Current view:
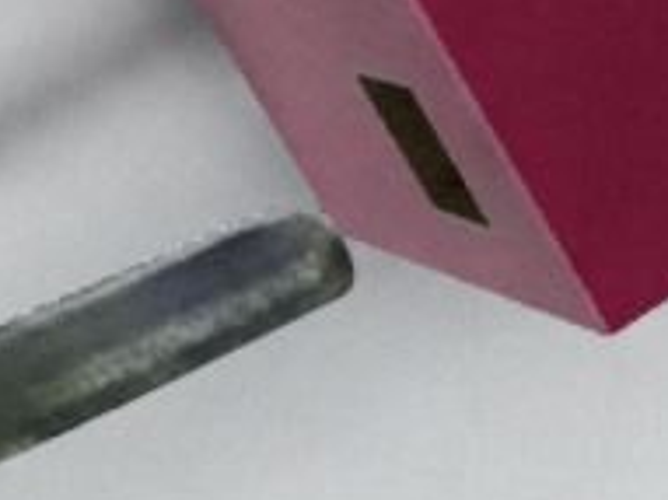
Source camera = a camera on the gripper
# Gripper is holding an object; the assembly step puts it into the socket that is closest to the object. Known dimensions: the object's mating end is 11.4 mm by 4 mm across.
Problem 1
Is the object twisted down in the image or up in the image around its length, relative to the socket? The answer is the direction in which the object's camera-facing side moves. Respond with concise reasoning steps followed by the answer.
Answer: Across its leading end, its midline runs from (309, 195) to (361, 282)
Matched to the socket, that would run from (317, 196) to (352, 281)
So it's rolled about 26° up in the image
So: up
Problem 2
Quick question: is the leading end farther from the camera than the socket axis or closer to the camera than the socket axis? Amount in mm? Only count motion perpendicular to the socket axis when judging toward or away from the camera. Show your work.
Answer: Leading end at (335, 239), socket at (421, 149)
Gap along the axis ≈ 9.6 mm
Pushed straight in, it lands at (425, 179)
Its miss has a component of 17.4 px farther from the camera
Scale that way ≈ 4.12 px/mm
Offset = 17.4 / 4.12 = 4.2 mm
So: 4.2 mm farther
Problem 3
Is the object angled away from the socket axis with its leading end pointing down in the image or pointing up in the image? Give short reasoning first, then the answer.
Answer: Leading end at (335, 239)
20 mm back along its center line: (131, 331)
If it were straight, that would be at (151, 360)
The difference has a component of 35.0 px up in the image
At about 11.07 px/mm, that's 35.0 / 11.07 = 3.2 mm
Its back end leans asin(3.2 / 20) = 9° that way, so its leading end points down in the image
So: down
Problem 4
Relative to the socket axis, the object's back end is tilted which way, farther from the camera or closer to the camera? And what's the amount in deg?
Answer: 0 degrees
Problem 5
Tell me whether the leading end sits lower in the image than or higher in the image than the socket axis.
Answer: lower
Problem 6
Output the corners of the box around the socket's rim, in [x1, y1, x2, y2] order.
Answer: [353, 72, 493, 229]
